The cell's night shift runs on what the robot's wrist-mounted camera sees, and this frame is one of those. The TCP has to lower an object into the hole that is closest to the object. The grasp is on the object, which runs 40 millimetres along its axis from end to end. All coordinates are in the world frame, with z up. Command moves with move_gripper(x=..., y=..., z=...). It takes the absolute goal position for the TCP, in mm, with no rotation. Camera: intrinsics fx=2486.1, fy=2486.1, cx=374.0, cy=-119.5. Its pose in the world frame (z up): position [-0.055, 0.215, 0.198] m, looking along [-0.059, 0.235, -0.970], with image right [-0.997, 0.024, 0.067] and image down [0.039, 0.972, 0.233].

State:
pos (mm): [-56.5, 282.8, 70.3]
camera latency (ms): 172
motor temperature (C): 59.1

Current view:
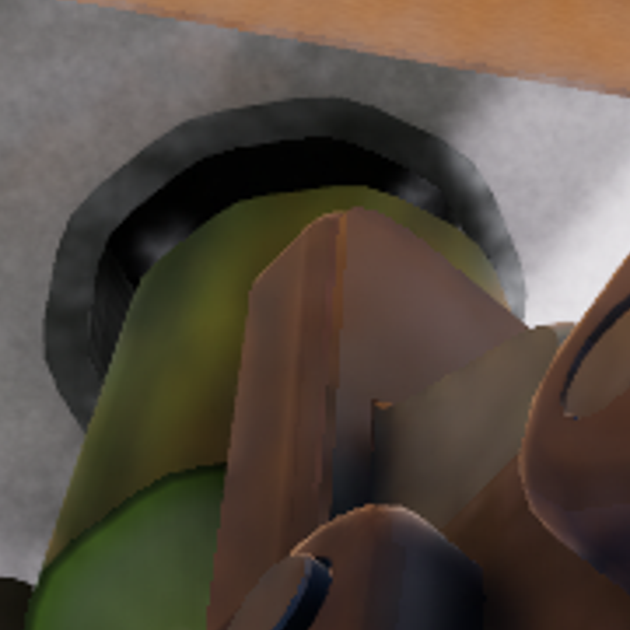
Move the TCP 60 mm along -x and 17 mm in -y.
move_gripper(x=-116.5, y=265.8, z=70.3)

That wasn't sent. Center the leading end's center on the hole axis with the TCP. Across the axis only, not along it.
move_gripper(x=-54.6, y=282.8, z=70.3)
